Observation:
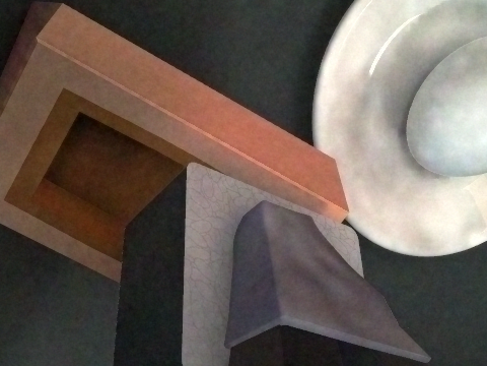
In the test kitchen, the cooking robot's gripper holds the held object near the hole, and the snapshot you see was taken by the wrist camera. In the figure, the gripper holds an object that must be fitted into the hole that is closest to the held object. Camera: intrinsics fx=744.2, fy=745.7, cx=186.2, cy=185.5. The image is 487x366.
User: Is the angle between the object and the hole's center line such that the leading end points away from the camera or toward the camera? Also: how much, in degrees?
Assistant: 24° toward

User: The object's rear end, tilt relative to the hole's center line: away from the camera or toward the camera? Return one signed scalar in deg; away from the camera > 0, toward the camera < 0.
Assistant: 24

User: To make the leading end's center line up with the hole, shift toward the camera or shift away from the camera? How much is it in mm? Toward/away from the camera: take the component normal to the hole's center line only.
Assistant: 3.0 mm away

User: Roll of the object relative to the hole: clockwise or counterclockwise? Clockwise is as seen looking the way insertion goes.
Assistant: clockwise

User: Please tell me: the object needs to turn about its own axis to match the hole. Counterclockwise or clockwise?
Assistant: counterclockwise

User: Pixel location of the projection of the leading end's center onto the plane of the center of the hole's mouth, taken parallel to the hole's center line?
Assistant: (241,200)

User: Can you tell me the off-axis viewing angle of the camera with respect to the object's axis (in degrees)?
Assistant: 56

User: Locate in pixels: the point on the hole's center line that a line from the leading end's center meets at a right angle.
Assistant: (136,228)

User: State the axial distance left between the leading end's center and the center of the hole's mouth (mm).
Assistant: 9.0

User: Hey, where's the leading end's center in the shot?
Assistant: (241,224)

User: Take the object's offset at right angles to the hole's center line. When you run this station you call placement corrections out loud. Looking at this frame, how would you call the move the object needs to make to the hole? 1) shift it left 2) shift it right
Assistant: 1

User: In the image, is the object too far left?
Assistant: No

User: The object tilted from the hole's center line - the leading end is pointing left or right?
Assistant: left

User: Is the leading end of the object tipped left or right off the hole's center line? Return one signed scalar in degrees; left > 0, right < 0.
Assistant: 4

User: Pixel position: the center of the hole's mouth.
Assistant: (141,203)

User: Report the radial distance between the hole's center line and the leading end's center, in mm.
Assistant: 19.4
